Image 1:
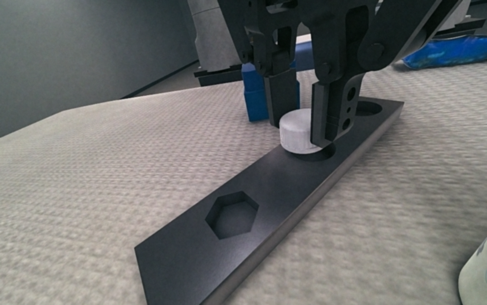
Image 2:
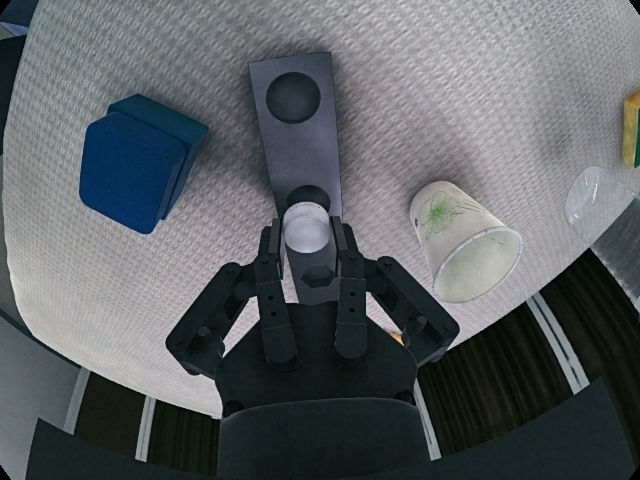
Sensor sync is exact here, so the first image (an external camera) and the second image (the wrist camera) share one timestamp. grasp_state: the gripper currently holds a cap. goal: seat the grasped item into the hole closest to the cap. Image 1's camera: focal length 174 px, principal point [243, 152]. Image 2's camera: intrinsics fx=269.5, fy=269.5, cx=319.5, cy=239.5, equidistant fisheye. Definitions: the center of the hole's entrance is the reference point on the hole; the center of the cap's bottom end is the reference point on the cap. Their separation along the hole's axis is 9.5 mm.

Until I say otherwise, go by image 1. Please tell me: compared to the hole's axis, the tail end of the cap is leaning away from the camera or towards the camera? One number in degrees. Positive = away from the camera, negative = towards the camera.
0

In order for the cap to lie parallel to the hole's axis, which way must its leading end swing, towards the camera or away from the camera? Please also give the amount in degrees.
0°
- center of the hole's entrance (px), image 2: [308, 205]
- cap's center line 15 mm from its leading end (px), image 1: [303, 121]
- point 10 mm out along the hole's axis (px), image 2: [308, 212]
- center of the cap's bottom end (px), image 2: [306, 220]
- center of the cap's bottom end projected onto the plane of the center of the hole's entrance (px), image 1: [303, 150]
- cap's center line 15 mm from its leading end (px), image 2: [306, 233]
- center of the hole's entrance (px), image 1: [311, 147]
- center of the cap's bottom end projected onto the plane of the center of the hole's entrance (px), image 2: [305, 213]

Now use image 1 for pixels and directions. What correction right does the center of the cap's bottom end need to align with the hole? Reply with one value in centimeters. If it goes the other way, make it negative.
0.61

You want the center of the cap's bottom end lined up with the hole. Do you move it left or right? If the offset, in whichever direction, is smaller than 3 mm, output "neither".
right

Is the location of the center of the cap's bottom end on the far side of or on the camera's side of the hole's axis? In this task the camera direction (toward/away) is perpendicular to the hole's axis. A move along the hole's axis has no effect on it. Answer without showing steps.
camera's side

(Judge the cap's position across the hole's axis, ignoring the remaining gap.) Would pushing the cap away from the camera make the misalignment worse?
No
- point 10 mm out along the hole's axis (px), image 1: [312, 136]
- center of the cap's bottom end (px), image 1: [303, 140]
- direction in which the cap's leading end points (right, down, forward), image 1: [0.21, 0.79, 0.57]

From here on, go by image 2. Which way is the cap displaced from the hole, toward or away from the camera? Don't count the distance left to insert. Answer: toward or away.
away
